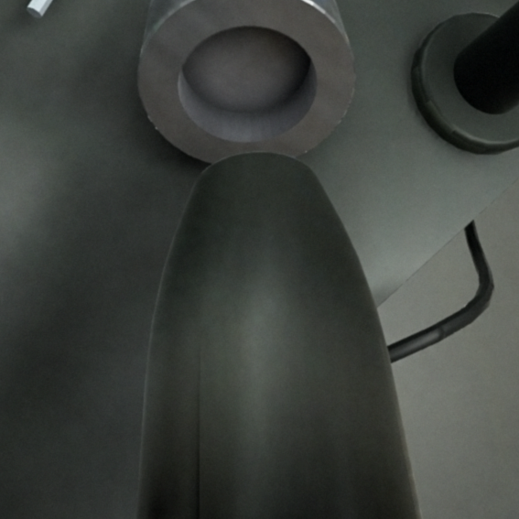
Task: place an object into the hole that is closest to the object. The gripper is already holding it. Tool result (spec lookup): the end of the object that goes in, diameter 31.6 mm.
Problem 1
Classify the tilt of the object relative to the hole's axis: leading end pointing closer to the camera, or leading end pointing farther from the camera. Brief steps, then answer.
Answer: Leading end at [255, 186]
50 mm back along its center line: [274, 459]
If it were straight, that would be at [274, 440]
The difference has a component of 24.1 px farther from the camera
At about 2.94 px/mm, that's 24.1 / 2.94 = 8.2 mm
Its rear end leans asin(8.2 / 50) = 9° that way, so its leading end points closer to the camera
Final answer: closer

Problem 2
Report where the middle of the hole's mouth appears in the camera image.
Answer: [248, 88]

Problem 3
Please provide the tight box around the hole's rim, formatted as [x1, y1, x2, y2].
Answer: [178, 26, 316, 142]

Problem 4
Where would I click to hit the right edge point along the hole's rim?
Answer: [317, 83]

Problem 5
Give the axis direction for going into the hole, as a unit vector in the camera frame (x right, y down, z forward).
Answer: [-0.08, -0.67, 0.74]

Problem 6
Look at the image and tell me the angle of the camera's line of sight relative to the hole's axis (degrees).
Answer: 34°

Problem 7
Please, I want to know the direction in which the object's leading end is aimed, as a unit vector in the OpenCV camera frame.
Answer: [-0.08, -0.78, 0.62]

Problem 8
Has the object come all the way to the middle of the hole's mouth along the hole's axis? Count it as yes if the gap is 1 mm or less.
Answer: no

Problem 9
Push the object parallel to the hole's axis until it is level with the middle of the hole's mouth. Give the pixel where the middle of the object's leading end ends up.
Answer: [248, 88]
